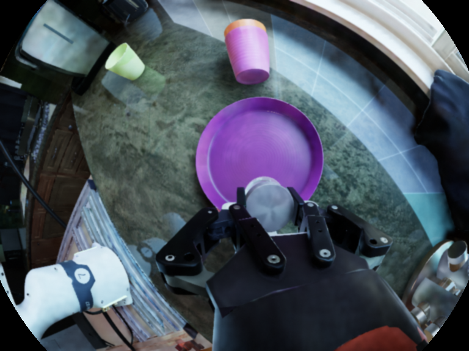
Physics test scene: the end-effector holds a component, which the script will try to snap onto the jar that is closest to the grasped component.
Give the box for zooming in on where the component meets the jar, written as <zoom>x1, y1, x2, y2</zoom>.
<zoom>210, 150, 310, 250</zoom>
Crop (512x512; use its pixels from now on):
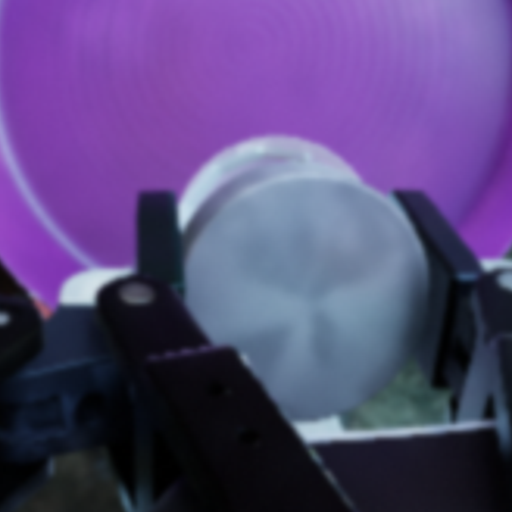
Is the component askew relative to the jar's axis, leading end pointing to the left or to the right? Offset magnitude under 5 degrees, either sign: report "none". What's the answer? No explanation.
left
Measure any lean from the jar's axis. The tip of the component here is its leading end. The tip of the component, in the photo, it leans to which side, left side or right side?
left
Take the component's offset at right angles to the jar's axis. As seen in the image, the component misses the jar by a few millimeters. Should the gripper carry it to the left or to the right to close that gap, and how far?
To the left, 4.6 mm
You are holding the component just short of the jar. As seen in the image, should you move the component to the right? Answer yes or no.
No
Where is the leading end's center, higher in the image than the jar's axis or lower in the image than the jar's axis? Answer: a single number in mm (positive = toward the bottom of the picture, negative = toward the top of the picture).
6.2
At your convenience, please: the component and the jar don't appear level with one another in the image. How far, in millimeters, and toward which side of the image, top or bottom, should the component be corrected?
Toward the top, 6.2 mm
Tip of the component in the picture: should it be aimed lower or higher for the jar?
lower
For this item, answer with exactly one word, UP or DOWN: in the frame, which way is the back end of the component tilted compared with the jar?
DOWN
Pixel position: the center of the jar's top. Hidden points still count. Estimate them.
[268, 244]
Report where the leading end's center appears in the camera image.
[290, 280]
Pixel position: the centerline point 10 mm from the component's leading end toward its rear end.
[300, 295]
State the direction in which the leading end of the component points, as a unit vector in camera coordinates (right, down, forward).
[0.00, -0.09, 1.00]
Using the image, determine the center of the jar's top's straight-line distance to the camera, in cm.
17.0 cm
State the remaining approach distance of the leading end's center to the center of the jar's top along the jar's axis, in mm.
Hard to tell from nearly end-on: about 0 to 16 mm. A look from the side would settle it.
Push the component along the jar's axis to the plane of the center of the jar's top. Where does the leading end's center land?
[293, 277]
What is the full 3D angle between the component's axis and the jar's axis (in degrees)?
17
